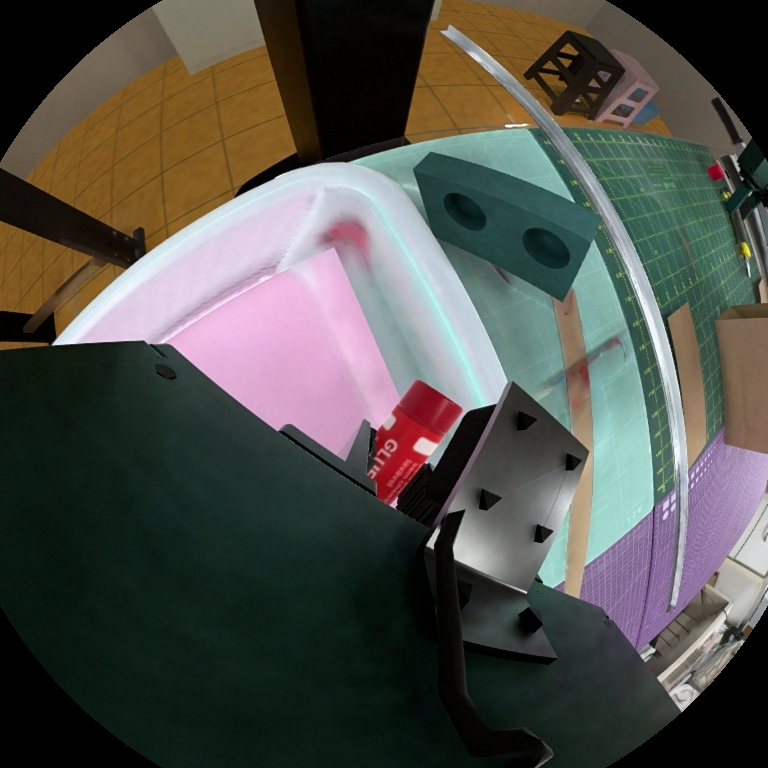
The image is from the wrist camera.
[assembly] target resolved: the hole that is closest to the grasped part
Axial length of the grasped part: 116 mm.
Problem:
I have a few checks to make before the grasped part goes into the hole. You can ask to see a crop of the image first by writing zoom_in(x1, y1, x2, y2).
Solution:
zoom_in(300, 190, 680, 570)
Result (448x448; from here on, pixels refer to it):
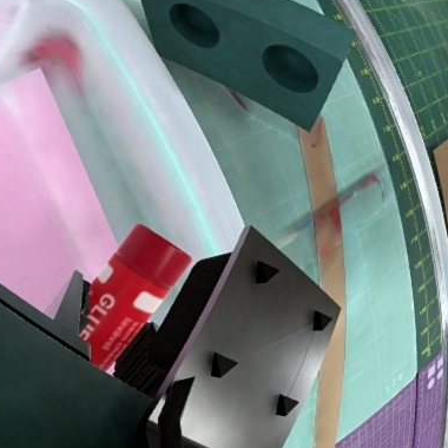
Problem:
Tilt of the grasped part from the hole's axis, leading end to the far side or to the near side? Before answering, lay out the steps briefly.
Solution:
Leading end at (165, 240)
50 mm back along its center line: (97, 340)
If it were straight, that would be at (93, 340)
The difference has a component of 1.5 px to the far side
At about 0.66 px/mm, that's 1.5 / 0.66 = 2.3 mm
Its rear end leans asin(2.3 / 50) = 3° that way, so its leading end points to the near side
So: near side
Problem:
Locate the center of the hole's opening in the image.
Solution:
(289, 69)
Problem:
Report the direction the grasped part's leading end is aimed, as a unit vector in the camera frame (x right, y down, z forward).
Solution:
[0.55, -0.84, -0.06]
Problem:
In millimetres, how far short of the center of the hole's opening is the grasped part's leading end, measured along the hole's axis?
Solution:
98.4 mm
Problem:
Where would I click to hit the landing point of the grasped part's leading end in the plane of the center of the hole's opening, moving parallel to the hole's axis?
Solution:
(280, 63)
